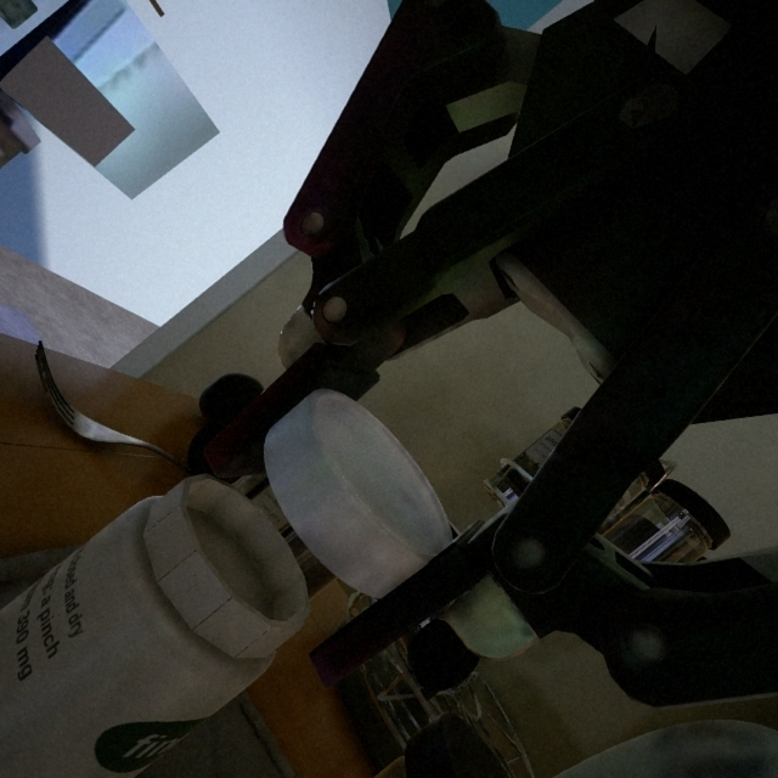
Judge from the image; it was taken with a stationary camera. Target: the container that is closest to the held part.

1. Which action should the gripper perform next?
Swing the held part's tail end 13° away from the camera, pivoting on its leading end. Shift the held part 4.8 mm up in the image and 4.1 mm towards the camera. Then push it straight on.
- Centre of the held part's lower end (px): (342, 502)
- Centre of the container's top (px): (250, 546)
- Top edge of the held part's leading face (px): (278, 422)
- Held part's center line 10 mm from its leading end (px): (378, 473)
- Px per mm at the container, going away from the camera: 2.1

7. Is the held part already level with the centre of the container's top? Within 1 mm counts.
No
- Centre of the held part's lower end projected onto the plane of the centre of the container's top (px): (271, 560)
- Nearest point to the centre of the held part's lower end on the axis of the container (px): (323, 486)
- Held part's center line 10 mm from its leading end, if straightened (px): (380, 471)
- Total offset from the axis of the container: 6.3 mm
